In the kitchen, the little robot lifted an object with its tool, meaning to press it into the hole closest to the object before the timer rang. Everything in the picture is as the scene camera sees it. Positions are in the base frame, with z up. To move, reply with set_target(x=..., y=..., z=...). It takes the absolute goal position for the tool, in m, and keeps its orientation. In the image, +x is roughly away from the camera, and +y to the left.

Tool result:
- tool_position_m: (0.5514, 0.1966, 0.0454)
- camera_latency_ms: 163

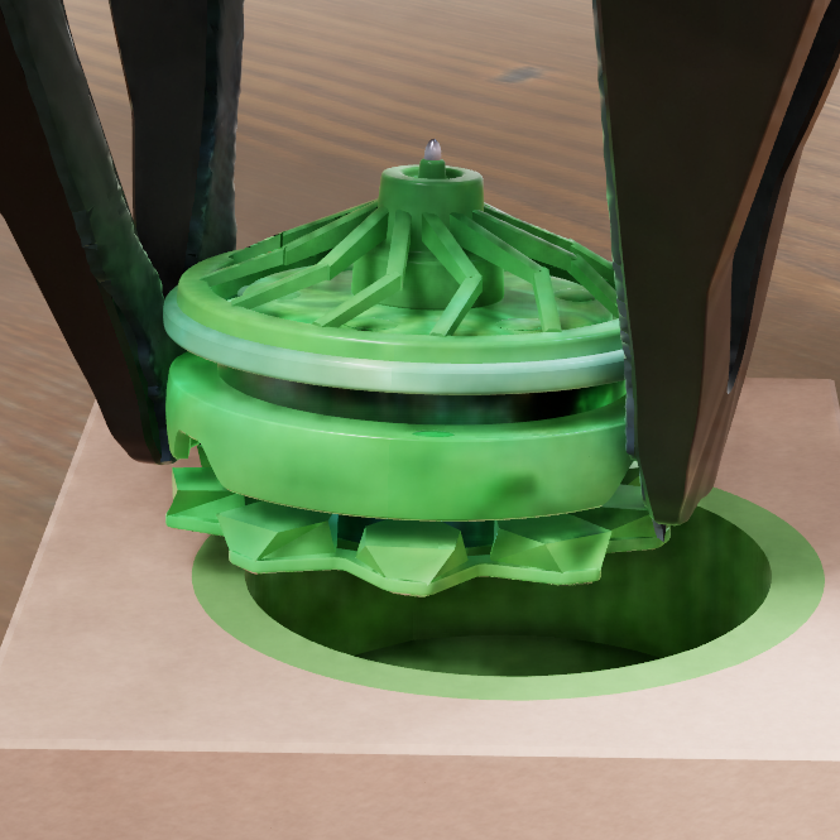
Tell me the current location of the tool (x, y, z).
(0.5514, 0.1966, 0.0454)
